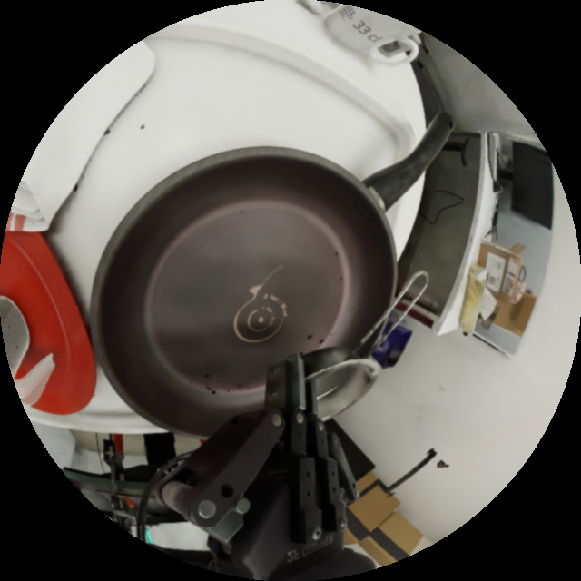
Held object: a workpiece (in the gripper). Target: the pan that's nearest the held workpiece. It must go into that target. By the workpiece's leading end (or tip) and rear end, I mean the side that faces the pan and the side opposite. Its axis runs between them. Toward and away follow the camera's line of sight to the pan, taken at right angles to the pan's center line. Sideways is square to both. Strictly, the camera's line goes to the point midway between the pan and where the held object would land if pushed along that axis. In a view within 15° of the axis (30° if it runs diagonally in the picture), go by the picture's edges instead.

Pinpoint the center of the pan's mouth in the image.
(285, 349)
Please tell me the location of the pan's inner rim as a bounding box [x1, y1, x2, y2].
[99, 156, 394, 438]
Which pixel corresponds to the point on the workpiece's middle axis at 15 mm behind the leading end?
(320, 392)
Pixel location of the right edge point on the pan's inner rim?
(394, 257)
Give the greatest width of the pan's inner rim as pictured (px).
315
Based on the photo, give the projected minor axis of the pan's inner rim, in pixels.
262
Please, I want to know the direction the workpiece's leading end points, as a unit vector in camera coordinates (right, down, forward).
[-0.31, -0.50, 0.81]
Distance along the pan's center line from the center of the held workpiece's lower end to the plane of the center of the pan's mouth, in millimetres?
27.7 mm
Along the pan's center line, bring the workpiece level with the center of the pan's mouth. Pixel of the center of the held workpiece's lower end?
(297, 359)
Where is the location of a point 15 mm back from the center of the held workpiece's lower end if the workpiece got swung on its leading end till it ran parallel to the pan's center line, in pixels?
(323, 390)
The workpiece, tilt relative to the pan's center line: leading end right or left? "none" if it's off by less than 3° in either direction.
Right
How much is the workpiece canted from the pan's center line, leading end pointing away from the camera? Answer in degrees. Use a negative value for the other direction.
0
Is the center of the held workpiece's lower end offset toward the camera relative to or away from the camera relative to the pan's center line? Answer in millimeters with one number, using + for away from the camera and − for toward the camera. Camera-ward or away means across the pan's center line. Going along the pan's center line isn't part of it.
22.5
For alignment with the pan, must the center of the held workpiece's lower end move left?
Yes
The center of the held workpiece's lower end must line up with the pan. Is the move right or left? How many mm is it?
2.8 mm left
